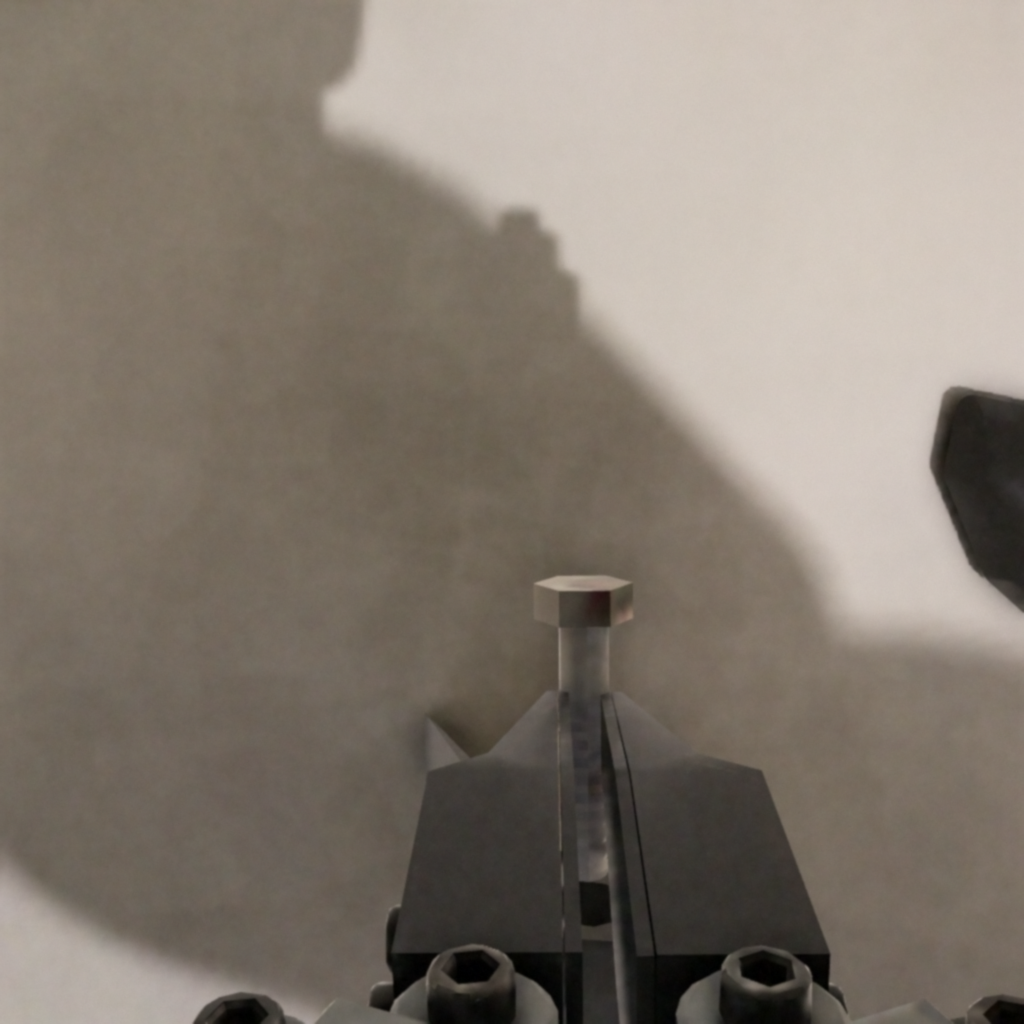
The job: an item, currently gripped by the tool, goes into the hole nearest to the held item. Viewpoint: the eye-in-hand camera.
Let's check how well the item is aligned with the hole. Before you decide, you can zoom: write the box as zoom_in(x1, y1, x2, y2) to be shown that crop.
zoom_in(360, 560, 770, 970)
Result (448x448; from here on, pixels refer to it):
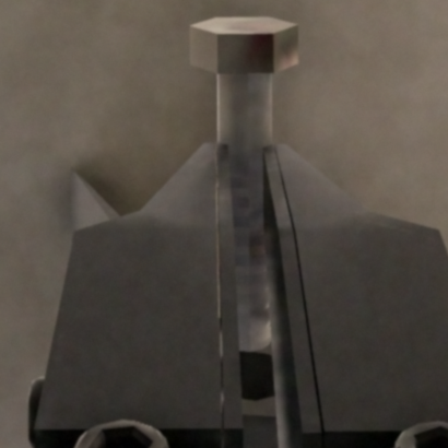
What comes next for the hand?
Tilt the item's tail end 8° to the near side, pivoting on its leading end. Then push it straight in.
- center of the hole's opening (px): (248, 374)
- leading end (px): (246, 342)
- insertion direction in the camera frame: [0.00, 0.97, 0.25]
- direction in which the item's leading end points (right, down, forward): [0.01, 0.99, 0.11]
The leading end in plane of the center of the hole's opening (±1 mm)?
no
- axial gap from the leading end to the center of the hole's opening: 4.0 mm
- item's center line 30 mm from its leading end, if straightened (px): (249, 69)
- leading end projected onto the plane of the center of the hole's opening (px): (245, 375)
